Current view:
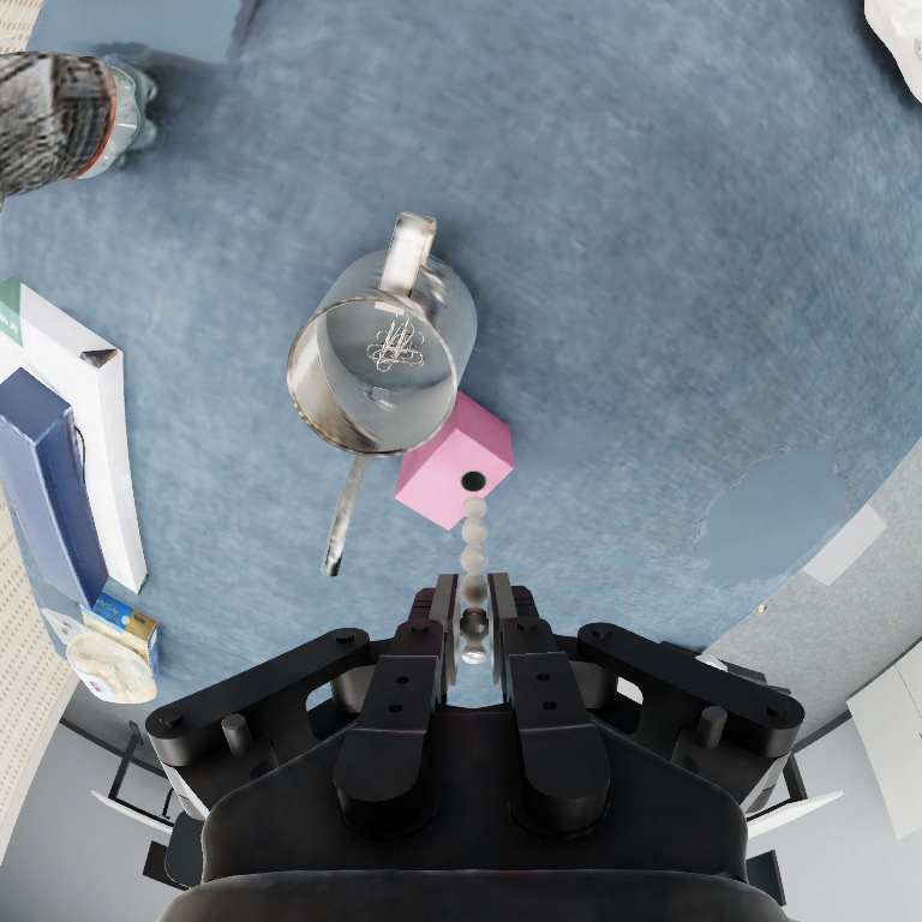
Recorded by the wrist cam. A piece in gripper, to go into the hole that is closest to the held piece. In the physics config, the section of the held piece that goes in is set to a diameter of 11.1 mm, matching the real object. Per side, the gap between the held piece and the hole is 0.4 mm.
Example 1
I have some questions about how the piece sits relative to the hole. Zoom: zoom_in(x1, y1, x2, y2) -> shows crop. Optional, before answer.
zoom_in(390, 420, 540, 570)
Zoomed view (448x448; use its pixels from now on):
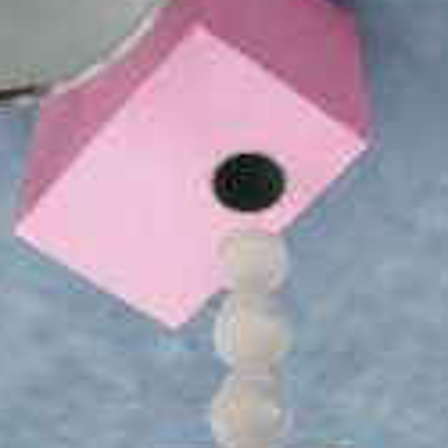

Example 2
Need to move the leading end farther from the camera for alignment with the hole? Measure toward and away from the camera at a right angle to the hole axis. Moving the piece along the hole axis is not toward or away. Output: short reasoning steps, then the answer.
Leading end at [251, 251], hole at [248, 183]
Gap along the axis ≈ 21.3 mm
Pushed straight in, it lands at [251, 169]
Its miss has a component of 13.9 px closer to the camera
Scale that way ≈ 4.96 px/mm
Offset = 13.9 / 4.96 = 2.8 mm
So: yes

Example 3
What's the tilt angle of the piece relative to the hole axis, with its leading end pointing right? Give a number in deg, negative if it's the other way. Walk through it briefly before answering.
Leading end at [251, 251]
30 mm back along its center line: [251, 394]
If it were straight, that would be at [250, 391]
The difference has a component of 1.0 px right
At about 7.48 px/mm, that's 1.0 / 7.48 = 0.1 mm
Its rear end leans asin(0.1 / 30) = 0° that way
So: 0

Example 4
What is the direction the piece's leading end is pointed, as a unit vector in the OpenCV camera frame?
[0.02, -0.57, 0.82]

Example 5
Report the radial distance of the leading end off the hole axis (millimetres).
2.8 mm
